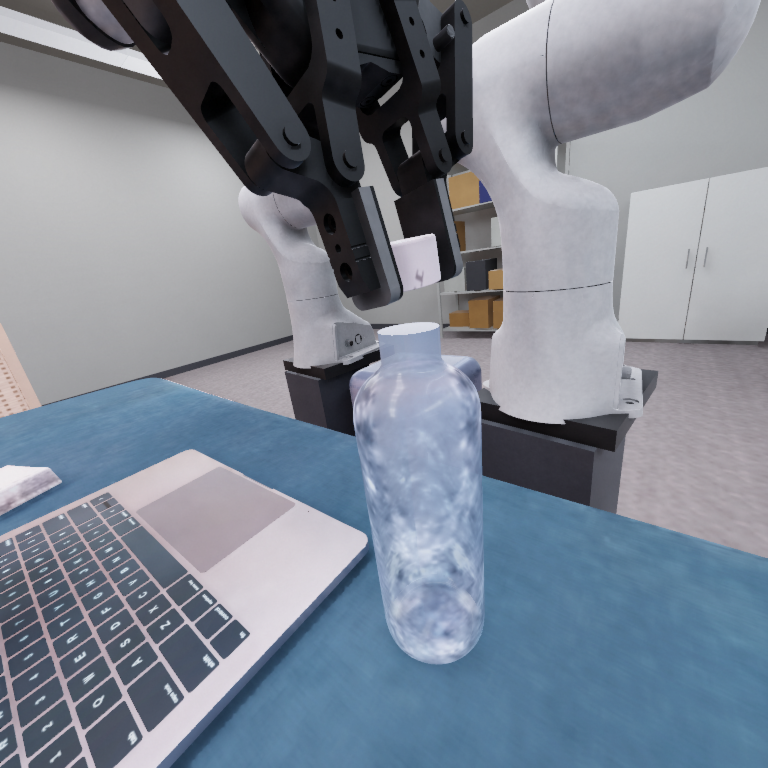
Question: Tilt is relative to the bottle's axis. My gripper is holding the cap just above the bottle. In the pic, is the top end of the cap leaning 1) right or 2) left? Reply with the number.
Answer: 2
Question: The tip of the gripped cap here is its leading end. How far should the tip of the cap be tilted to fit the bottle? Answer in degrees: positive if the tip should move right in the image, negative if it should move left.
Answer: -4°
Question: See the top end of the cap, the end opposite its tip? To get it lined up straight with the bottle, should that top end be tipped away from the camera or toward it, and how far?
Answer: Away from the camera, 5 degrees.
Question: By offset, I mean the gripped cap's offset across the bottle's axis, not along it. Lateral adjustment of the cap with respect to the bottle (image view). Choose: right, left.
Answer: Right
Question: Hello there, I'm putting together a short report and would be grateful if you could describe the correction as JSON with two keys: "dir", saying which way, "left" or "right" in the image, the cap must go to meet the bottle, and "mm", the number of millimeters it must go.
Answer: {"dir": "right", "mm": 1}
